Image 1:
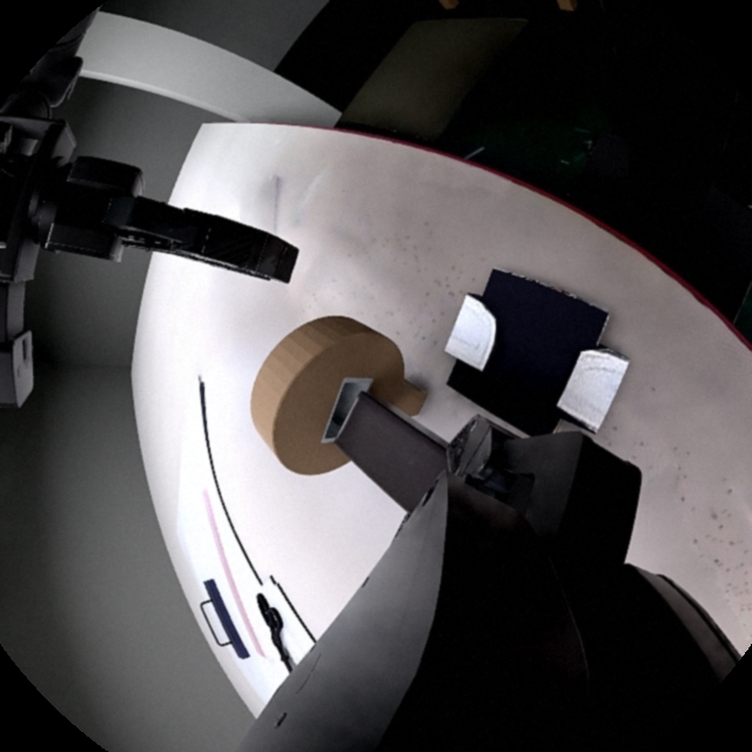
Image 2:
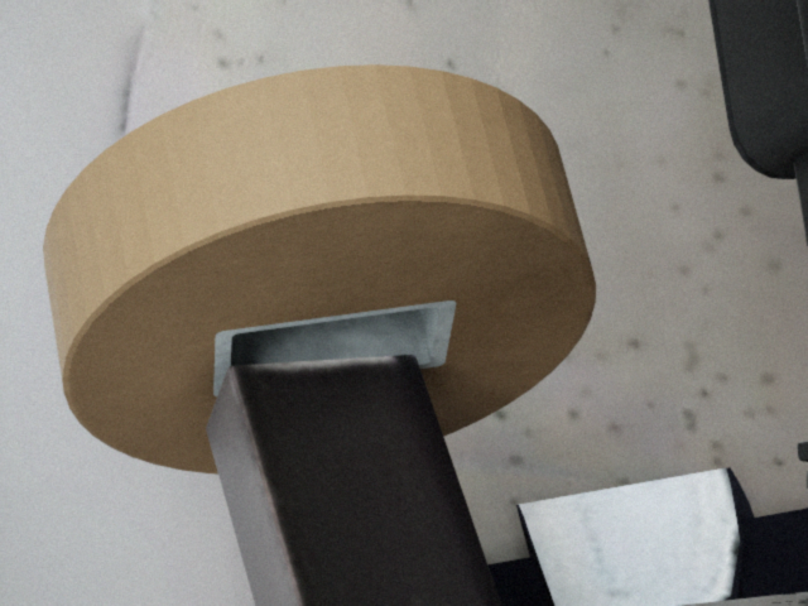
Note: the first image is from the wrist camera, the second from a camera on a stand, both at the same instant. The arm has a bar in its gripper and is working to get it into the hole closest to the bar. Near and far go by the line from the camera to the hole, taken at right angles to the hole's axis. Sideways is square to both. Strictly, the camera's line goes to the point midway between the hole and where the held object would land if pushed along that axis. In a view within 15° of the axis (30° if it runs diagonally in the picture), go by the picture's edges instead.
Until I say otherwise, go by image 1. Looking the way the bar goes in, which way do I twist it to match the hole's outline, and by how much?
Counterclockwise, 12.8°
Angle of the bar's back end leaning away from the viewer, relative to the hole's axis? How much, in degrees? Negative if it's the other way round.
-6.8
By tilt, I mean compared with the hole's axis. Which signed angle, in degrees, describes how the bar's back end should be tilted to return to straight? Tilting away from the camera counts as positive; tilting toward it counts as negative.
+6.8°
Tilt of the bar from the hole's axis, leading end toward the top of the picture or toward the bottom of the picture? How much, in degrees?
0.5 degrees down
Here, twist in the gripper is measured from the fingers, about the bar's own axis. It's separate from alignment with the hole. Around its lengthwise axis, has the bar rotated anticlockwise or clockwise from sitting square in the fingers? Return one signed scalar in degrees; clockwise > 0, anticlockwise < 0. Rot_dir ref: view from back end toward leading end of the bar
-0.4
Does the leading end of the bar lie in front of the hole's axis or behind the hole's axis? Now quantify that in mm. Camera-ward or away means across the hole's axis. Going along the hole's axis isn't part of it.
10.1 mm behind
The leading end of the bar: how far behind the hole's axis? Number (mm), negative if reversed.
10.1
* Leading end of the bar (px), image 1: [357, 419]
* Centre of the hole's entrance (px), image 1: [347, 411]
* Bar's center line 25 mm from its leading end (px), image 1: [380, 438]
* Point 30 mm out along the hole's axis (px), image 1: [377, 436]
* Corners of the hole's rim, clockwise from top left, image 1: [344, 382], [370, 382], [349, 435], [324, 439]
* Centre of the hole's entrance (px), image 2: [333, 349]
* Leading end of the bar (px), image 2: [310, 389]
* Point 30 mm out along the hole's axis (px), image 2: [361, 479]
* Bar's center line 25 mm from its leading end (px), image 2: [341, 489]
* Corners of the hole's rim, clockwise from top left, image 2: [231, 334], [440, 306], [429, 363], [229, 391]
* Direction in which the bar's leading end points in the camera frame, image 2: [-0.27, -0.78, 0.56]
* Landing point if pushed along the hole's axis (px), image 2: [306, 373]
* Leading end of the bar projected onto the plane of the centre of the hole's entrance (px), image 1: [353, 416]
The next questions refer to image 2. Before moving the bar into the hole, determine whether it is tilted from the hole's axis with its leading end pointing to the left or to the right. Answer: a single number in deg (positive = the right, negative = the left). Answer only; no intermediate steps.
-4.6
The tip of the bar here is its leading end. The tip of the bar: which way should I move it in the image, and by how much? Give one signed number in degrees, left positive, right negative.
-4.6°
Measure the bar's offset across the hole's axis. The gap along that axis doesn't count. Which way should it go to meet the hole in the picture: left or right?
Right
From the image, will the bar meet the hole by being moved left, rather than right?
No
